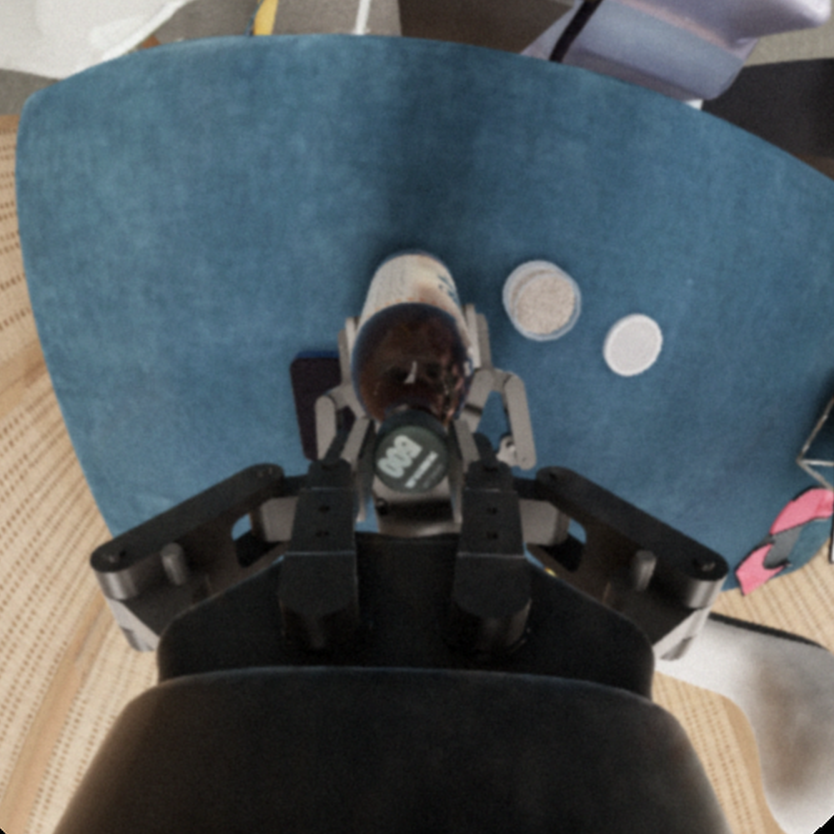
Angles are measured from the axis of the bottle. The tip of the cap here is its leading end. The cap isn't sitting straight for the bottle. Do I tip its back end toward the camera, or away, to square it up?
Away
